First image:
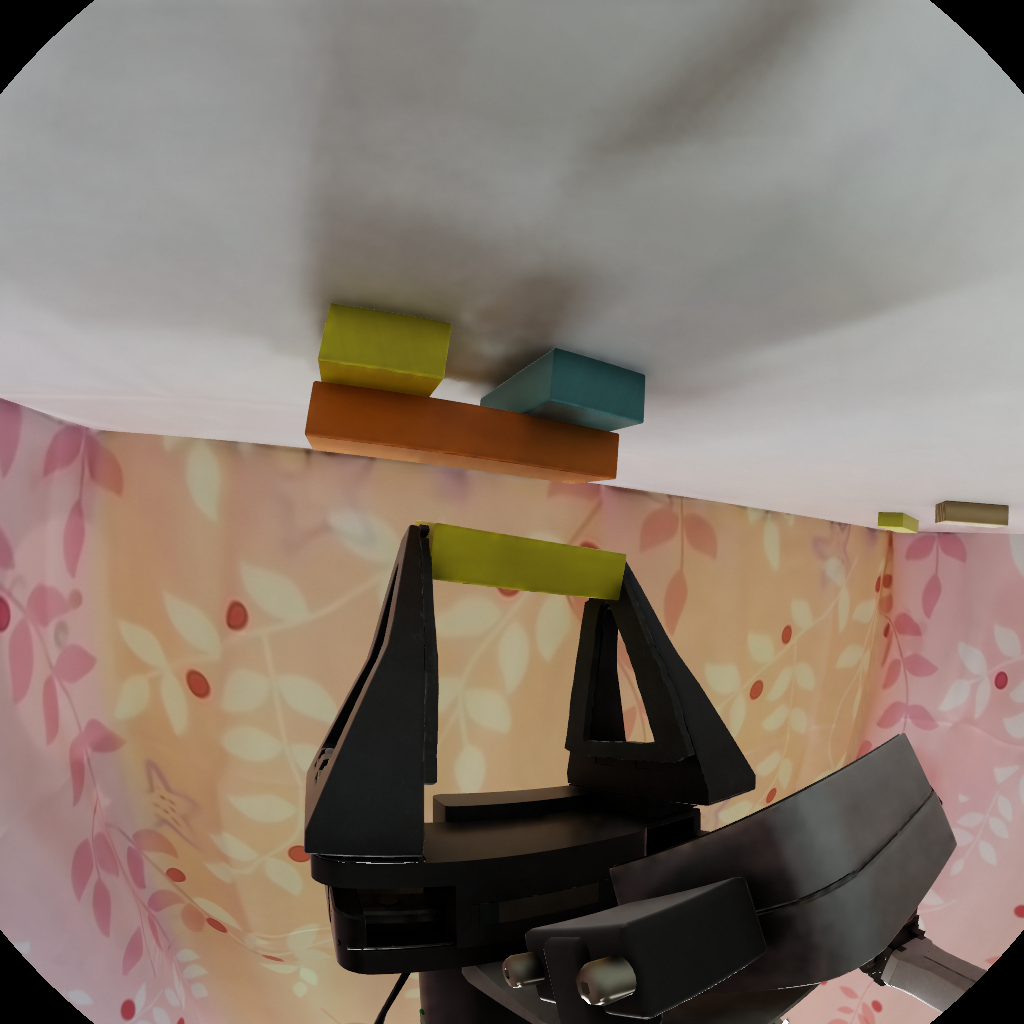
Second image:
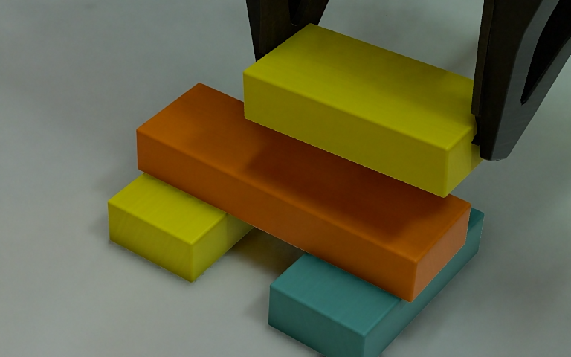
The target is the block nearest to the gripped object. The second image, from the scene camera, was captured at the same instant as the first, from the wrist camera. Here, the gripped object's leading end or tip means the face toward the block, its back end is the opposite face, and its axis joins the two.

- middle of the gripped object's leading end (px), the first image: x=520, y=537
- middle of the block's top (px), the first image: x=461, y=462
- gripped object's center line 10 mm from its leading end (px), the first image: x=514, y=569
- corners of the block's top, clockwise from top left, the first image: x=304, y=435, x=617, y=479, x=571, y=484, x=313, y=450
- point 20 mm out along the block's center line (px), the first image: x=454, y=531
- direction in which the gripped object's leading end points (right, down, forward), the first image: [0.16, -0.99, 0.06]
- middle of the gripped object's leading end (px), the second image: x=372, y=129
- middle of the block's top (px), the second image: x=299, y=164
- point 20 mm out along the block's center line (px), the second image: x=303, y=103
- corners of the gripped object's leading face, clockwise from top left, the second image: x=243, y=119, x=310, y=68, x=505, y=140, x=444, y=199
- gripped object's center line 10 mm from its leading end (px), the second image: x=373, y=95
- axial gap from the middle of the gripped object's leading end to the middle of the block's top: 20 mm
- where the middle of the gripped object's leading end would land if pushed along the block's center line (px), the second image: x=366, y=190
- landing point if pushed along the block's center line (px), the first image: x=526, y=471

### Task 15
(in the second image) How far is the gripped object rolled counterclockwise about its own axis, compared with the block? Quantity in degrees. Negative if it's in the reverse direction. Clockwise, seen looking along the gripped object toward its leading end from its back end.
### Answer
-1.3

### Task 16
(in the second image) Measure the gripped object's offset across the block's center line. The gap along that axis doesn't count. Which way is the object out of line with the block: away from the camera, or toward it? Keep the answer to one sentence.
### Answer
It is out of line toward the camera.

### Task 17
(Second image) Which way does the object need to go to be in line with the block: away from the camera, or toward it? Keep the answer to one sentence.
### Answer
It needs to go away from the camera.

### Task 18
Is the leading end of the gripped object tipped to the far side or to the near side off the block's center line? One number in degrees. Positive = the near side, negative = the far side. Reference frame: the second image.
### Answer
2.2

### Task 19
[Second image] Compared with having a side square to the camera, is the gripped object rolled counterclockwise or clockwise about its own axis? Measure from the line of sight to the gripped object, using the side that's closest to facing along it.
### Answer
clockwise

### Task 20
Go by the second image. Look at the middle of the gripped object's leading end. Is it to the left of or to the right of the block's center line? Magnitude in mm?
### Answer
18 mm right

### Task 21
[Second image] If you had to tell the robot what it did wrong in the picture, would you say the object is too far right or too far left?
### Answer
I'd say it's too far right.

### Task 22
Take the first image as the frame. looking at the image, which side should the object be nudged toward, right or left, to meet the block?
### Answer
left

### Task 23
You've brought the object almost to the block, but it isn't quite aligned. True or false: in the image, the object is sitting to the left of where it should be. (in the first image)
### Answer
False

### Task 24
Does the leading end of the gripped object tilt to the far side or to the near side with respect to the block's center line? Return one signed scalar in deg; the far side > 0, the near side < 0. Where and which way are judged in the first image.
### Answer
1.4

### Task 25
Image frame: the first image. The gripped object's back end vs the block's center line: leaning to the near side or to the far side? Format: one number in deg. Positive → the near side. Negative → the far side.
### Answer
1.4
